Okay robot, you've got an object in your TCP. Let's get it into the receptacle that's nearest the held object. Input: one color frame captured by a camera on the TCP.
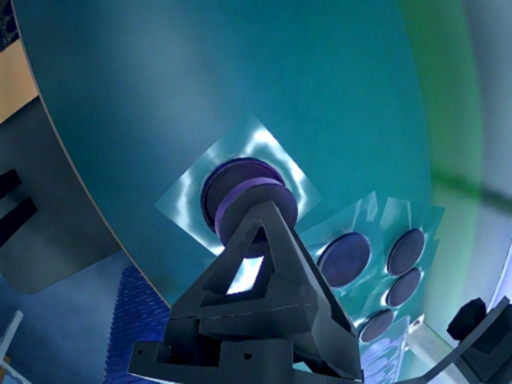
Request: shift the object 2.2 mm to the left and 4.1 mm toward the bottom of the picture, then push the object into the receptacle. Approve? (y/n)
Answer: No. That move goes the wrong way. Tilt the object's rear end 8 deg to the left and 5 deg toward the top of the picture, pivoting on its leading end. Move the object 2.2 mm to the left and 4.1 mm toward the top of the picture. Then guide it straight in.
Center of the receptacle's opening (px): x=246, y=203
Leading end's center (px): x=254, y=215
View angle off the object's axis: 38 deg
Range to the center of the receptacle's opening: 18.0 cm
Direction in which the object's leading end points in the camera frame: [-0.42, -0.40, 0.82]
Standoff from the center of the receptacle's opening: 11.3 mm
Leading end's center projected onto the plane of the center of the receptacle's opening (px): x=249, y=208
